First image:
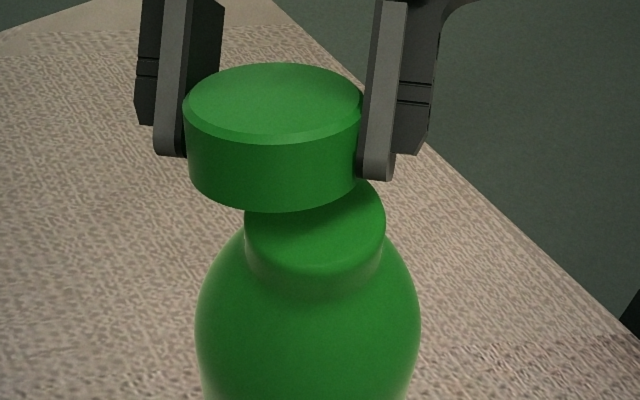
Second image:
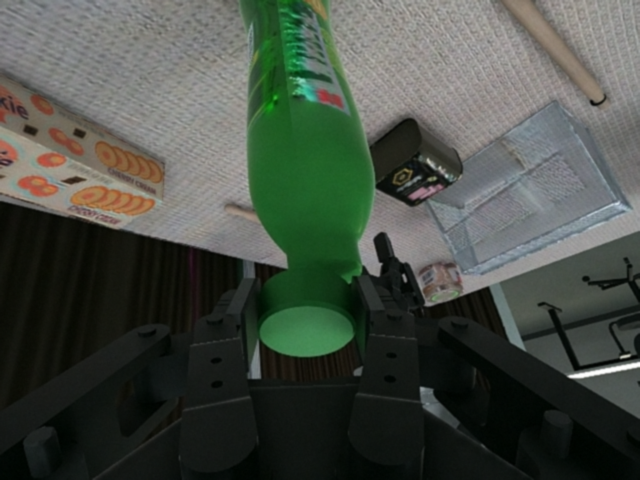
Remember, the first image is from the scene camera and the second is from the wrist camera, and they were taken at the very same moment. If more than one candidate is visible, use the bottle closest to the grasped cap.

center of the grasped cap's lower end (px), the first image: (276, 164)
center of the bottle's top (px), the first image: (315, 211)
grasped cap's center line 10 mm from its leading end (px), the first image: (275, 125)
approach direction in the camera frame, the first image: [-0.05, 0.64, 0.77]
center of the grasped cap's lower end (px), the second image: (306, 298)
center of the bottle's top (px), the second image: (326, 277)
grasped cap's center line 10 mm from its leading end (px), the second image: (306, 317)
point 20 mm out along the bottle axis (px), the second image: (333, 319)
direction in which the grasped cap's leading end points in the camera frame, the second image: [-0.03, -0.70, 0.72]
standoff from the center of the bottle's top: 10.0 mm
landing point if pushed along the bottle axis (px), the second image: (303, 276)
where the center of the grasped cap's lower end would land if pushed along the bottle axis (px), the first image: (276, 192)
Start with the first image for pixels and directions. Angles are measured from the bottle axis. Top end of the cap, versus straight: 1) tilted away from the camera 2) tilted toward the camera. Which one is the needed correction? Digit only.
2
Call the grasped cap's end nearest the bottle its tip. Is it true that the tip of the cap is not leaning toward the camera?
No
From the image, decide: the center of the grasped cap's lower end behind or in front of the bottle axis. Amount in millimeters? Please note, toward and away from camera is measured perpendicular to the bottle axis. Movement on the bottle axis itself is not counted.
5.2 mm behind
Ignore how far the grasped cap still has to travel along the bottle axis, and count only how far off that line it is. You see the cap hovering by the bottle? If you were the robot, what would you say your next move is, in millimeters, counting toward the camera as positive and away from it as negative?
+5.2 mm
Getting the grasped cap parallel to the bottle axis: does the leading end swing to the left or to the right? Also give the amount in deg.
2° left
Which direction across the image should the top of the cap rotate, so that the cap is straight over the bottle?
Right
